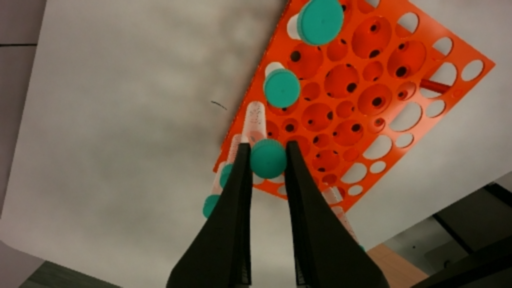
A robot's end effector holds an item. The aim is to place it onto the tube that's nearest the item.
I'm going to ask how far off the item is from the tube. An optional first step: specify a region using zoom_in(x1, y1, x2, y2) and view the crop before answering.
zoom_in(210, 90, 310, 190)
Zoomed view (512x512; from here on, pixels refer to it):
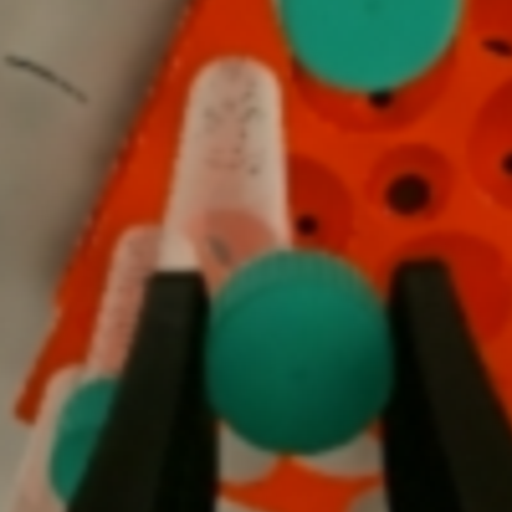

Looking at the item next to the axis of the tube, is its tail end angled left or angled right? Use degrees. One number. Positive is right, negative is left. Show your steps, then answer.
Leading end at x=296, y=336
10 mm back along its center line: x=298, y=371
If it were straight, that would be at x=300, y=387
The difference has a component of 2.3 px left
At about 9.49 px/mm, that's 2.3 / 9.49 = 0.2 mm
Its tail end leans asin(0.2 / 10) = 1° that way, so its leading end points right
So: -1

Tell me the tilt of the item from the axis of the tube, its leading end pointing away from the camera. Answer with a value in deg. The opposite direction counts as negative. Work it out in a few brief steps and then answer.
If it were straight, the item would be seen about 32° from end-on
It's seen about 22° from end-on
Its tail end leans 32 - 22 = 10° towards the camera, so its leading end points away from the camera
So: +10

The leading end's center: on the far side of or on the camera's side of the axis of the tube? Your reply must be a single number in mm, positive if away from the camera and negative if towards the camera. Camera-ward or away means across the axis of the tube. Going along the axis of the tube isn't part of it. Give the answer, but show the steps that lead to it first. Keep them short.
Leading end at x=296, y=336, tube at x=224, y=263
Gap along the axis ≈ 14.3 mm
Pushed straight on, it lands at x=292, y=276
Its miss has a component of 13.1 px away from the camera
Scale that way ≈ 6.93 px/mm
Offset = 13.1 / 6.93 = 1.9 mm
So: +1.9
